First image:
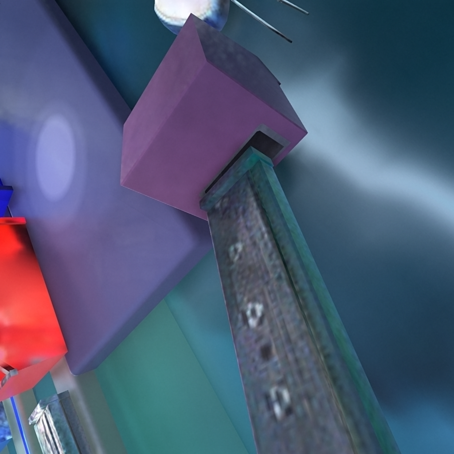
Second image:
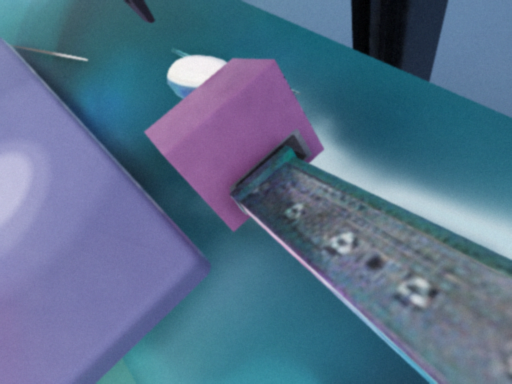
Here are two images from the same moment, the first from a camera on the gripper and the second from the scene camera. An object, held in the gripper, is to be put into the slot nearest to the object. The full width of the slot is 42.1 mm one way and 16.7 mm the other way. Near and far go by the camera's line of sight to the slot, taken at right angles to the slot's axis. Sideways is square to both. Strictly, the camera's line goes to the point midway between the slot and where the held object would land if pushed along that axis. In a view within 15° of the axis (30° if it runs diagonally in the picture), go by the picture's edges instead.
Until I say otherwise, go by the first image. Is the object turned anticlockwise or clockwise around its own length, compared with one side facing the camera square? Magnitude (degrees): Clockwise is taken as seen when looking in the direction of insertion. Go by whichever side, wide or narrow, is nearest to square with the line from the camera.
anticlockwise, 36 degrees
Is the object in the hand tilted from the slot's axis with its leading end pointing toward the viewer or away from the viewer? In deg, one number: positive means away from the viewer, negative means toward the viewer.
-1
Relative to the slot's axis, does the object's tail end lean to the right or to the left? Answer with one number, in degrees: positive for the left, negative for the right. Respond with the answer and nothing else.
-1
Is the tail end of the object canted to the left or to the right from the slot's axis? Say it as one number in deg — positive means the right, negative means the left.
+1
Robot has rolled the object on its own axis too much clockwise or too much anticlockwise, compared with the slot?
clockwise
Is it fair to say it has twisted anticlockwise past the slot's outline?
No
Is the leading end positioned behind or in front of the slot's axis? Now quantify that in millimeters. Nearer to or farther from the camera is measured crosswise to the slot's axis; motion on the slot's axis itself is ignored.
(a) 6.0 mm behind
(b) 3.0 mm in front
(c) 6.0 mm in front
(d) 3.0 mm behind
d
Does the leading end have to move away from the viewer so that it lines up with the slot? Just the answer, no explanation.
no
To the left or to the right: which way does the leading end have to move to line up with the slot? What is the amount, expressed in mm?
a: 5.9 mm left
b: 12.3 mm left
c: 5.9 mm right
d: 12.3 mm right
c
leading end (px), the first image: (233, 180)
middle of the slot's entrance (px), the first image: (242, 170)
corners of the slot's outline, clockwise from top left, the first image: (258, 129), (284, 146), (229, 204), (203, 192)
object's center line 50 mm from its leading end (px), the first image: (258, 261)
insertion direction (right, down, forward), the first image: [-0.17, -0.73, 0.67]
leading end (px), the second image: (263, 177)
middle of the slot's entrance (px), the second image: (272, 170)
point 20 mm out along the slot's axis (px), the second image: (291, 182)
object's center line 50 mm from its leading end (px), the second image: (321, 216)
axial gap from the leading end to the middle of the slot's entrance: 1.7 mm
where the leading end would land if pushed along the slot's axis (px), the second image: (262, 176)
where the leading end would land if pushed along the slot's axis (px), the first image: (232, 178)
